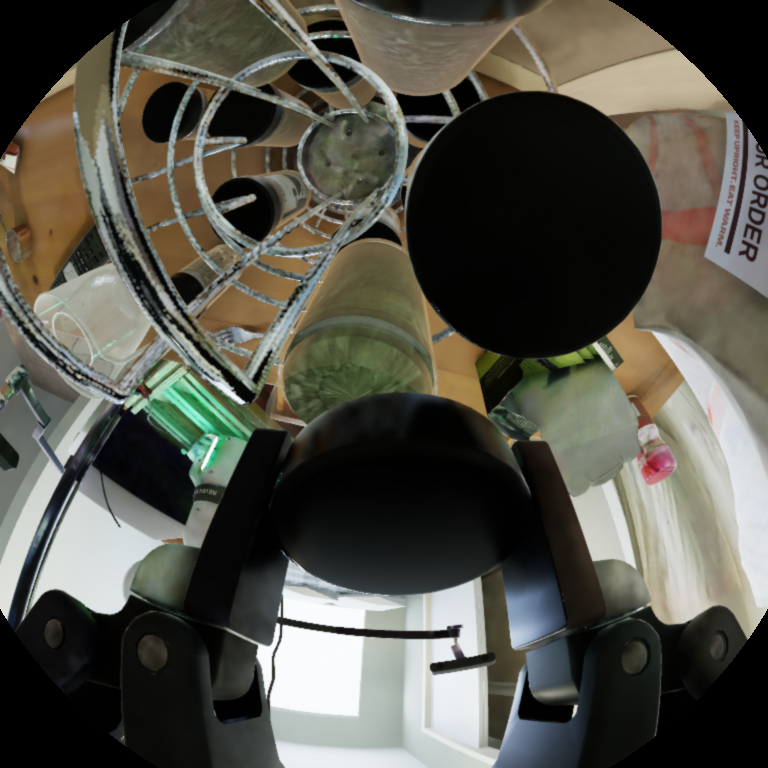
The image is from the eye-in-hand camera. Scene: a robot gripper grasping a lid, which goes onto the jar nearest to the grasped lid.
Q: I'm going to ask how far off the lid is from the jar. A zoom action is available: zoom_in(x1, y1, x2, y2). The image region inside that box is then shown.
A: zoom_in(150, 210, 570, 630)
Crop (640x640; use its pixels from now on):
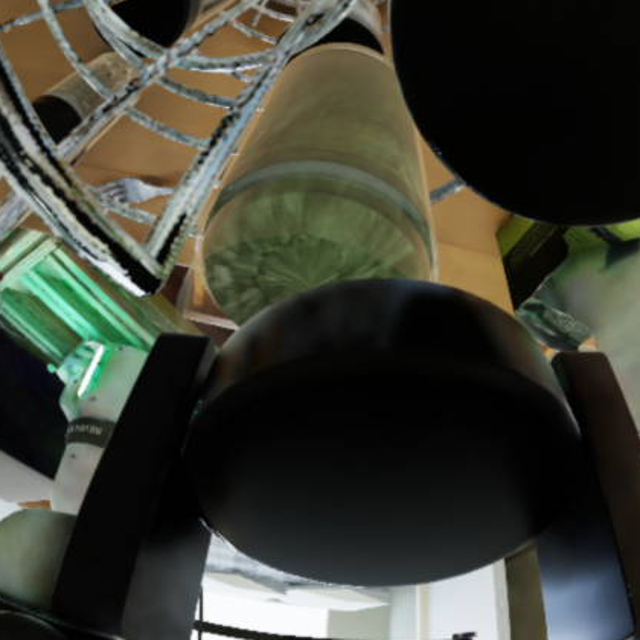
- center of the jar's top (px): (312, 286)
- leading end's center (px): (380, 431)
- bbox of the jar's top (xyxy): [205, 191, 423, 355]
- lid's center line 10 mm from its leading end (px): (381, 495)
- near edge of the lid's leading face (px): (404, 276)
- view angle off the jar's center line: 44.4 deg
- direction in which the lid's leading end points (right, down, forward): [0.02, -0.46, 0.89]
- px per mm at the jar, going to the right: 6.0
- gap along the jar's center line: 26.9 mm
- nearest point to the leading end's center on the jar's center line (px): (291, 430)
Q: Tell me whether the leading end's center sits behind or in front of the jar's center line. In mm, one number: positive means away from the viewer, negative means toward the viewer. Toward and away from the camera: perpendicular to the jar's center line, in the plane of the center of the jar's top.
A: -1.4
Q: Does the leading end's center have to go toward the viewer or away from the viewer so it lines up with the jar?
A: away
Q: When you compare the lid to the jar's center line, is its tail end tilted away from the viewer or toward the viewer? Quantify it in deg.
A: toward, 13.8 deg
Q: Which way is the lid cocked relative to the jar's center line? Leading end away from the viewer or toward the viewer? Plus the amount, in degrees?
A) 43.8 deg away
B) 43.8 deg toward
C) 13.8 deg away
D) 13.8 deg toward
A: C
